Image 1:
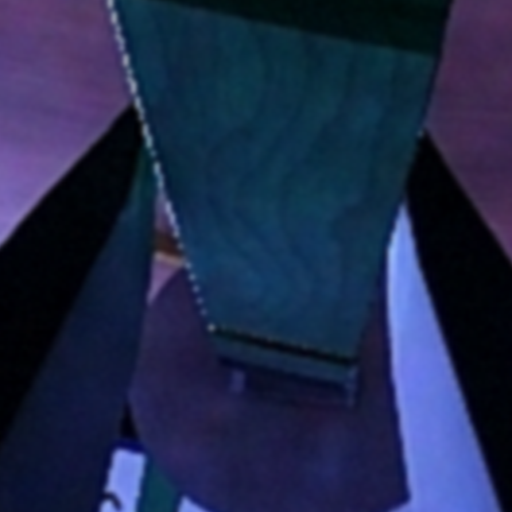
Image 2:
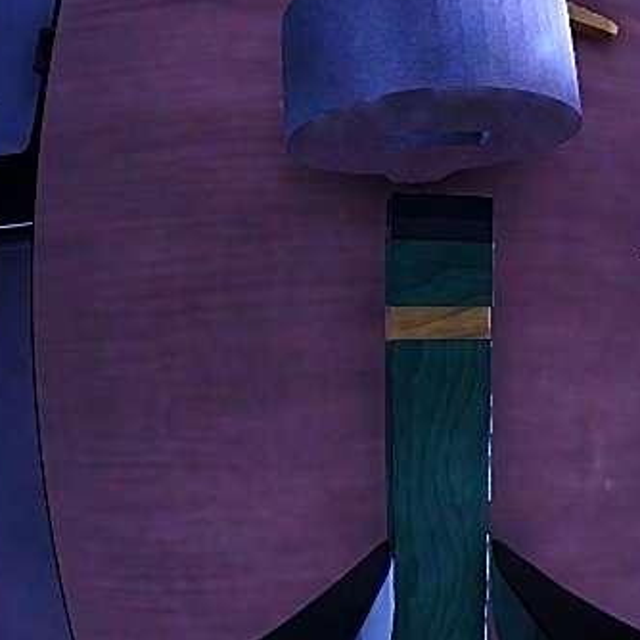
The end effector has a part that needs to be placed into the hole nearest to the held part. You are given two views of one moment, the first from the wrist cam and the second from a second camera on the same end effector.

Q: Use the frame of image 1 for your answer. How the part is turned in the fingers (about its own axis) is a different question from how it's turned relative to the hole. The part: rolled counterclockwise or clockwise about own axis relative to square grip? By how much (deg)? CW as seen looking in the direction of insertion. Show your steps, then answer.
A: Across its leading end, its midline runs from (227, 342) to (350, 370)
Square in the fingers, that would run from (225, 352) to (351, 359)
So it's rolled about 10° clockwise
Answer: clockwise, 10°

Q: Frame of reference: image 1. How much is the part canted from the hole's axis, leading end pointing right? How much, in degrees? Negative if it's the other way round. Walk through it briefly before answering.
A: Leading end at (288, 357)
50 mm back along its center line: (287, 296)
If it were straight, that would be at (259, 298)
The difference has a component of 28.3 px right
At about 5.78 px/mm, that's 28.3 / 5.78 = 4.9 mm
Its back end leans asin(4.9 / 50) = 6° that way, so its leading end points left
Answer: -6

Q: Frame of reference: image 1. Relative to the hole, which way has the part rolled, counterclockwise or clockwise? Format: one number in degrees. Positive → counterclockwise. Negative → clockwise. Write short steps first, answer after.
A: Across its leading end, its midline runs from (227, 342) to (350, 370)
Matched to the hole, that would run from (225, 347) to (351, 364)
So it's rolled about 5° clockwise
Answer: -5

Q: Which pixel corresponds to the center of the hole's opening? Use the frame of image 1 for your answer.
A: (294, 373)

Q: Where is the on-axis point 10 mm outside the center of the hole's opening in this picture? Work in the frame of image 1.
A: (290, 365)

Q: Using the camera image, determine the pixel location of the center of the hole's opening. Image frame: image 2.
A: (434, 140)

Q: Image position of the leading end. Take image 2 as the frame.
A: (439, 197)

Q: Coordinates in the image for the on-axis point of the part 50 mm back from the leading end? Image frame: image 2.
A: (437, 376)

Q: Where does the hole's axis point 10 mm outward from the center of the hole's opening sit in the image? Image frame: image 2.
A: (437, 174)

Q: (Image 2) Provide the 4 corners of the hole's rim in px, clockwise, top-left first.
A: (382, 136), (491, 131), (481, 144), (380, 149)

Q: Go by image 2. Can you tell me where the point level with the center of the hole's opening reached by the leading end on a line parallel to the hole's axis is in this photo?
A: (433, 140)

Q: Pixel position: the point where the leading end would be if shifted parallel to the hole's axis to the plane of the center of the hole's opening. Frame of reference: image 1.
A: (295, 370)
